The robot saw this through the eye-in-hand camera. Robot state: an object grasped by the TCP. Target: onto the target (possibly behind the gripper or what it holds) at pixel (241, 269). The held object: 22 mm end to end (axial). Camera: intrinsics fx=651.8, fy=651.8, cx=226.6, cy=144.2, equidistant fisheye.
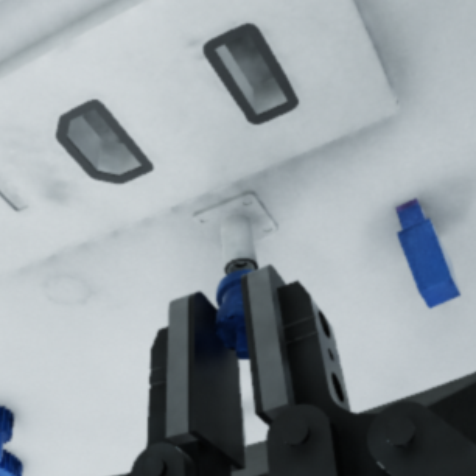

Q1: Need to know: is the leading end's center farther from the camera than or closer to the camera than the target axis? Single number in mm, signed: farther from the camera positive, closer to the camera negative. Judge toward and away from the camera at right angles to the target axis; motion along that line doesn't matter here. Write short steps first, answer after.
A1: Leading end at (245, 290), target at (241, 269)
Gap along the axis ≈ 4.2 mm
Pushed straight on, it lands at (243, 277)
Its miss has a component of 7.4 px farther from the camera
Scale that way ≈ 2.42 px/mm
Offset = 7.4 / 2.42 = 3.1 mm
Answer: 3.1
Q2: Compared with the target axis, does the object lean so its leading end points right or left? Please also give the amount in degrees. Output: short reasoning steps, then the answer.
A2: Leading end at (245, 290)
20 mm back along its center line: (244, 348)
If it were straight, that would be at (253, 359)
The difference has a component of 7.6 px left
At about 4.43 px/mm, that's 7.6 / 4.43 = 1.7 mm
Its back end leans asin(1.7 / 20) = 5° that way, so its leading end points right
Answer: right, 5°
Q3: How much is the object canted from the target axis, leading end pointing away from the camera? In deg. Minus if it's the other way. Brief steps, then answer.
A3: If it were straight, the object would be seen about 54° from end-on
It's seen about 41° from end-on
Its back end leans 54 - 41 = 13° closer to the camera, so its leading end points farther from the camera
Answer: 13
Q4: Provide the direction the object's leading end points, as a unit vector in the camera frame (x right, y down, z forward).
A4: [0.03, -0.47, 0.88]
